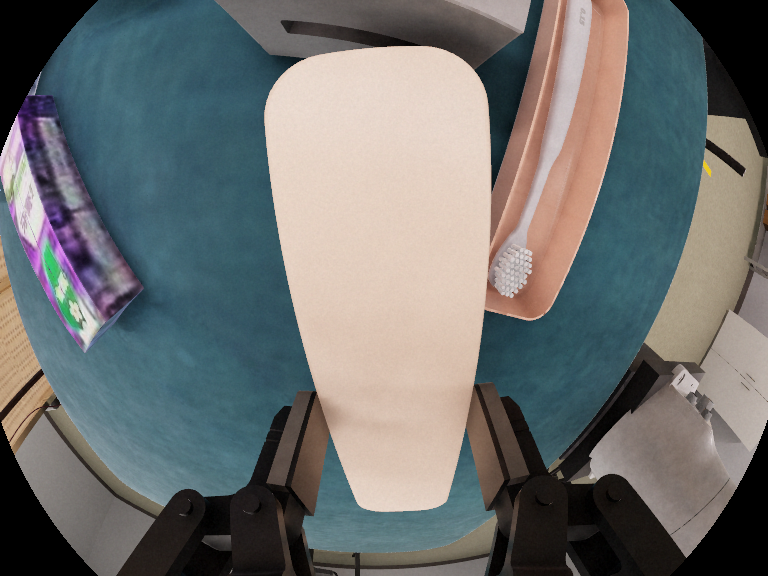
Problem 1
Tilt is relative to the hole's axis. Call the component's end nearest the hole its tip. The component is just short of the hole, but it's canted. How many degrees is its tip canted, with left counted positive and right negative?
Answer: +19.9°
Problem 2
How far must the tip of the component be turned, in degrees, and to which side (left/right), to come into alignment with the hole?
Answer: 19.9 degrees, right
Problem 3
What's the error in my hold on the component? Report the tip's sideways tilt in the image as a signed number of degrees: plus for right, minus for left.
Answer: -19.9°
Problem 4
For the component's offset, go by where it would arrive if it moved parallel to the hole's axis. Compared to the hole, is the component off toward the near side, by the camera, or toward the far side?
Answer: Toward the near side, 27 mm.
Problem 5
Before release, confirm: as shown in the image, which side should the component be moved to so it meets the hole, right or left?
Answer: Left
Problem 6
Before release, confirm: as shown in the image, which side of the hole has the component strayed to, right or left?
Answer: Right
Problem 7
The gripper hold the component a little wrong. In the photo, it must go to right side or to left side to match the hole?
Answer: Left side
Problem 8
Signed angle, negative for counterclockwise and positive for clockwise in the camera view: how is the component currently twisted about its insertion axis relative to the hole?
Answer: -4.1°
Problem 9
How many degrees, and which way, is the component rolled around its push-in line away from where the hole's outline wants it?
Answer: 4.1° counterclockwise.
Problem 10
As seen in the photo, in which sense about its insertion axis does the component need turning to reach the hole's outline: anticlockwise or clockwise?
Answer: clockwise
